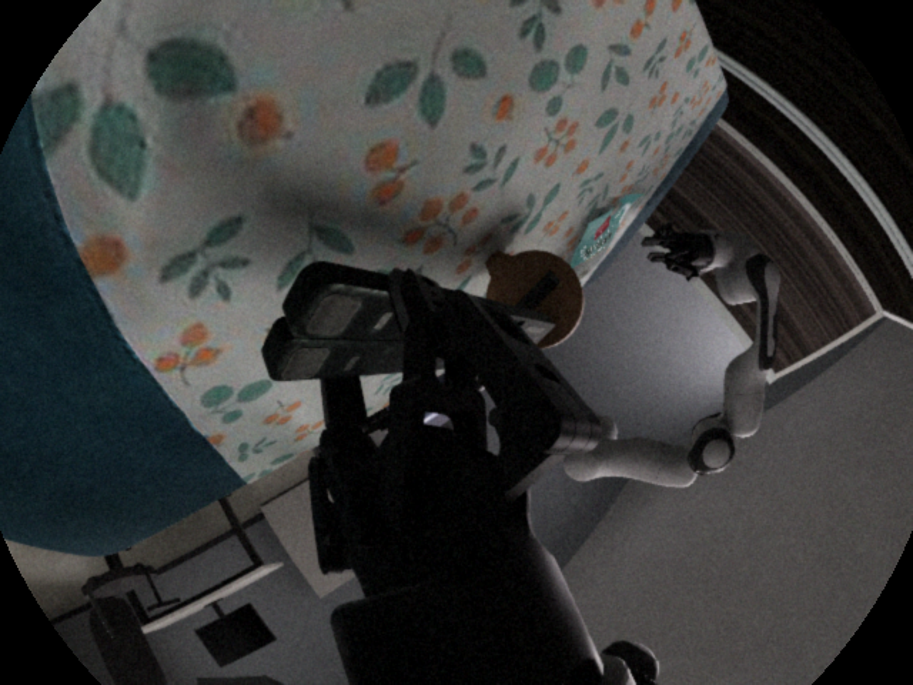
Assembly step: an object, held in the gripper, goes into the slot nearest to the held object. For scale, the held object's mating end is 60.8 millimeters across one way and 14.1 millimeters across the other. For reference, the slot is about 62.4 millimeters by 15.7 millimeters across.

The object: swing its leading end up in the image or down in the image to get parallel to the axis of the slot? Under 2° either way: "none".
none
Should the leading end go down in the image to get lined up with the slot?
no
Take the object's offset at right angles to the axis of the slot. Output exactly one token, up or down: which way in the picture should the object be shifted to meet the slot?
up
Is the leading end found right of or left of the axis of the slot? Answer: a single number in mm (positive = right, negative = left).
0.0
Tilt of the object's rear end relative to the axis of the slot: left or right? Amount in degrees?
9° left
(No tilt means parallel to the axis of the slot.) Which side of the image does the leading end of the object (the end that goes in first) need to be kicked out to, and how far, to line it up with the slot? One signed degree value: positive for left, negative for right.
9°
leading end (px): (532, 339)
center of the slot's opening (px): (532, 298)
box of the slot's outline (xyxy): [507, 273, 558, 324]
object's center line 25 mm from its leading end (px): (523, 338)
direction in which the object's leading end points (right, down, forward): [0.56, 0.01, 0.83]
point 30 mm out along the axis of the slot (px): (526, 295)
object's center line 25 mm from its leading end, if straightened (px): (526, 338)
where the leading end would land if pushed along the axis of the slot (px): (533, 339)
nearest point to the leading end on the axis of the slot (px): (531, 298)
